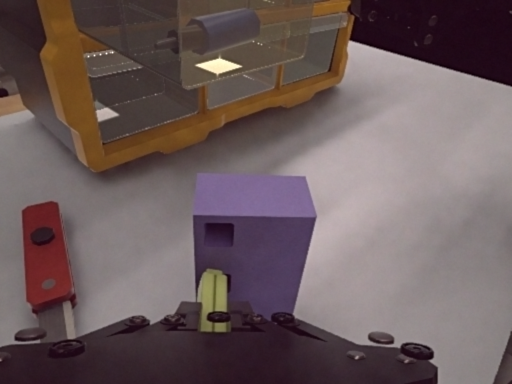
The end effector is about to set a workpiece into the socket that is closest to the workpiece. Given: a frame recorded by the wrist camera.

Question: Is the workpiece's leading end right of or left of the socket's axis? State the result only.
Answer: left
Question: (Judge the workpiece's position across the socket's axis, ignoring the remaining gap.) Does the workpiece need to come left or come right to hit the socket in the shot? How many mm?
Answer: Right, 2.6 mm
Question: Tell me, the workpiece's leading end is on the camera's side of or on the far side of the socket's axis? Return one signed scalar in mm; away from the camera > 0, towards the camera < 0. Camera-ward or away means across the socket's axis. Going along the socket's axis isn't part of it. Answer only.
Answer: -8.7
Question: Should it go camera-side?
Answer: No.
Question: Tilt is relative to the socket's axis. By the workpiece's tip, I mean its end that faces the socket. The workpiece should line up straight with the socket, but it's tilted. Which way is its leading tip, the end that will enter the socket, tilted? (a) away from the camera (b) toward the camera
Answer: a
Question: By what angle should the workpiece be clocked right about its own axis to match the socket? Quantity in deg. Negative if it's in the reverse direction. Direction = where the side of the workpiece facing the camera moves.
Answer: -13
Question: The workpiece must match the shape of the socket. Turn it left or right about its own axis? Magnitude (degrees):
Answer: 13° left
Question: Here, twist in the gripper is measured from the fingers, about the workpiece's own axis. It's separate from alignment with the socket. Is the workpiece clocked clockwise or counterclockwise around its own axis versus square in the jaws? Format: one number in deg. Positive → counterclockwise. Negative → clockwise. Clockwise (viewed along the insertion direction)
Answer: -12
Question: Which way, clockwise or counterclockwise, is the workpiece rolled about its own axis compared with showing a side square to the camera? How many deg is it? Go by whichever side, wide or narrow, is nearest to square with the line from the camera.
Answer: 11° clockwise
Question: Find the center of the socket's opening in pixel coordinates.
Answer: (217, 283)
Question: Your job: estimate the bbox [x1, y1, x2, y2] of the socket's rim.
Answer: [204, 274, 231, 293]
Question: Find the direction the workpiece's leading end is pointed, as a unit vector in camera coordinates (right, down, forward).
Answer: [-0.06, -0.57, 0.82]
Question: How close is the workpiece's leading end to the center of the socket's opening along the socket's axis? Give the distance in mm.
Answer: 2.7 mm
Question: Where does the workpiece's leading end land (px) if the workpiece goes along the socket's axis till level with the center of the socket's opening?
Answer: (212, 271)
